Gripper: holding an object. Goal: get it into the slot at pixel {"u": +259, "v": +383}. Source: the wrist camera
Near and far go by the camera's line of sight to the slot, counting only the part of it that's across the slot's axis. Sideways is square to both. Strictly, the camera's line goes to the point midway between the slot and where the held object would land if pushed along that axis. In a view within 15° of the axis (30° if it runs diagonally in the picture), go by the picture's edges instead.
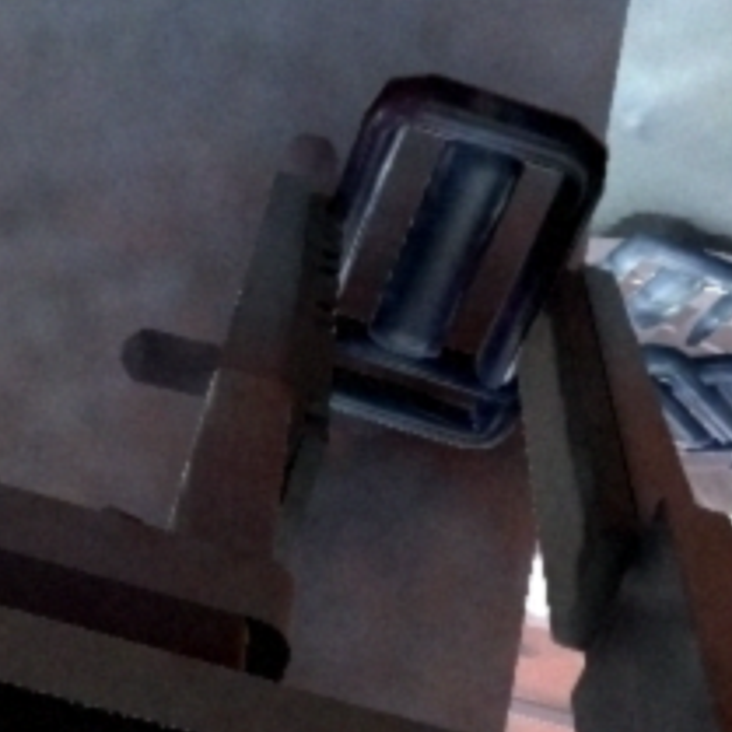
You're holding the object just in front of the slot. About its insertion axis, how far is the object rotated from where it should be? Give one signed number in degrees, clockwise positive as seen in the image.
+2°

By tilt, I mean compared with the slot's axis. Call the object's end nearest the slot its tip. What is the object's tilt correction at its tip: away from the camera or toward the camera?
The tip needs 25° away from the camera.

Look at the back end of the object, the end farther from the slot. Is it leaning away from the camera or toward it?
Away

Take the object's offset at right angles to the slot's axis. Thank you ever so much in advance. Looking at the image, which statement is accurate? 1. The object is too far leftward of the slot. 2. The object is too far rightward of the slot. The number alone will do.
2

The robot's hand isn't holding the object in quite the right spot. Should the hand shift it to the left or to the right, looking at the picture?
It should shift it to the left.
